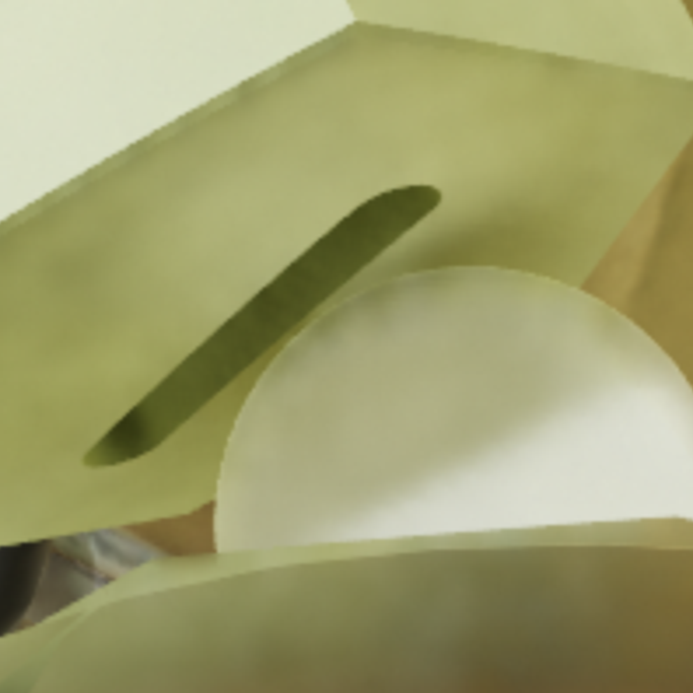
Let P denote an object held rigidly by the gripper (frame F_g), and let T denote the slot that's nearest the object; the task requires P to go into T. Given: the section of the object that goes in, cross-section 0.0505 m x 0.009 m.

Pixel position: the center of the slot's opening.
(245, 337)
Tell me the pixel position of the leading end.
(326, 311)
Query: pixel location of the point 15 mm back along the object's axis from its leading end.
(411, 439)
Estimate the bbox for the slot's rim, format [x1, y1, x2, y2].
[81, 185, 441, 466]
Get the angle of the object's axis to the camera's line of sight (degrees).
83
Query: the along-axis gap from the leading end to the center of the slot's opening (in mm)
0.5
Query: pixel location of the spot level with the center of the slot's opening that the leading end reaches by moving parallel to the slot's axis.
(324, 307)
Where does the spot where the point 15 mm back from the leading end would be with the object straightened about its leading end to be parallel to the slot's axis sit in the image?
(388, 446)
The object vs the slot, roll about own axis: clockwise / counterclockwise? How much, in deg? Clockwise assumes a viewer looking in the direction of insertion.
29° clockwise
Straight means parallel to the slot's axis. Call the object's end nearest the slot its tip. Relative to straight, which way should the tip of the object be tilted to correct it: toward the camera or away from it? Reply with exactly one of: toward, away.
away
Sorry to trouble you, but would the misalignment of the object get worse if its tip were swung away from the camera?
No
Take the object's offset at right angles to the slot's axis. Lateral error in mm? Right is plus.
8.1 mm
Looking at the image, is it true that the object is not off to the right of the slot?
No
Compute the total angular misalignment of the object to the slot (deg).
16
